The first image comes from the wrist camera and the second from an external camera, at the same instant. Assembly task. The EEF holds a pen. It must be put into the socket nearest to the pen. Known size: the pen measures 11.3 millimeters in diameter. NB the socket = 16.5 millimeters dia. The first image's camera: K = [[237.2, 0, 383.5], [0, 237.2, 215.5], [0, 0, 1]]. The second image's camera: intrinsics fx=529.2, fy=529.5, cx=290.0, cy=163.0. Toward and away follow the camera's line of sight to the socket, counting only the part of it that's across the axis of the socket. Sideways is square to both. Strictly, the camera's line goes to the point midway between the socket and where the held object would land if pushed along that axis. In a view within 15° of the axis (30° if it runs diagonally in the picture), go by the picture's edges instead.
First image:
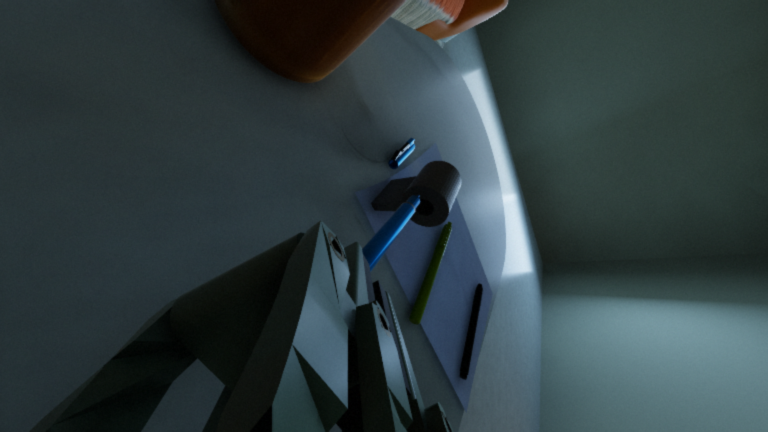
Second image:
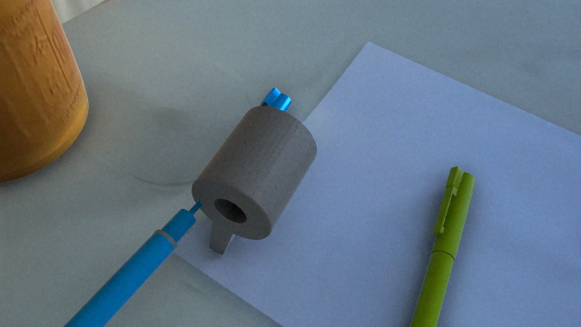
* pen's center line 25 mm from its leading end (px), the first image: (406, 210)
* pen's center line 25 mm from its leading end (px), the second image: (163, 242)
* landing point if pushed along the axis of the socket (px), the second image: (204, 197)
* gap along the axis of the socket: 2.9 mm
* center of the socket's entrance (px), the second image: (230, 211)
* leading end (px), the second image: (201, 201)
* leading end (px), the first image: (418, 195)
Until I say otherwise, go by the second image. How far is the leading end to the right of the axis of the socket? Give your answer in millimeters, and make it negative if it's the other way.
-12.8
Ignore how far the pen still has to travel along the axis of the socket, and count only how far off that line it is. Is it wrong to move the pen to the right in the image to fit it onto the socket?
No
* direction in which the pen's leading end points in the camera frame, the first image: [0.44, -0.47, 0.76]
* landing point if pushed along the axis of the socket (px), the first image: (419, 193)
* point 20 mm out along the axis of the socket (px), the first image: (415, 221)
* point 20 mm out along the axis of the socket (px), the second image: (206, 246)
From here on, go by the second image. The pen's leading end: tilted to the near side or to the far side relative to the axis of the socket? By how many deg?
1° to the far side
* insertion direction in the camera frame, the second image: [0.44, -0.70, 0.55]
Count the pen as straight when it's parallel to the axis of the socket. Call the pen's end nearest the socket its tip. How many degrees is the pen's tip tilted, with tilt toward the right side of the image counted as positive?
7°
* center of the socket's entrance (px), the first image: (424, 207)
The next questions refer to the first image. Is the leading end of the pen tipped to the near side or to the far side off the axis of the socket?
far side
